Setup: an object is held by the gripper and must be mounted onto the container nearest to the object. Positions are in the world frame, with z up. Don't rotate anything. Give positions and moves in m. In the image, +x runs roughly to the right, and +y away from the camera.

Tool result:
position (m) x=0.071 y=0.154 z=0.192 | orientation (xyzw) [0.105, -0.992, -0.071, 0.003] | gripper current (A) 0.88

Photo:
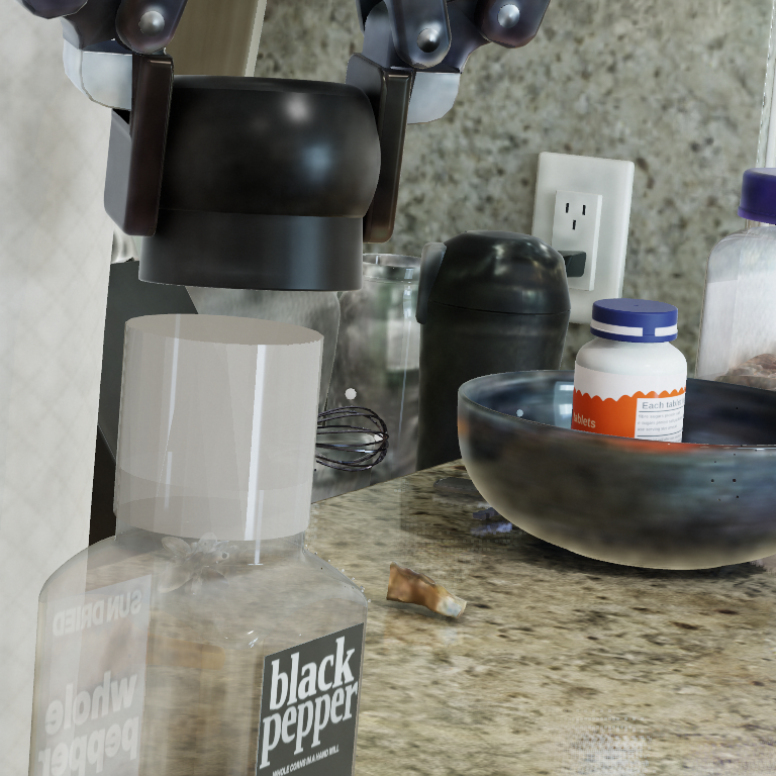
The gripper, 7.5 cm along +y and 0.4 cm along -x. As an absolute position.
x=0.067 y=0.229 z=0.192
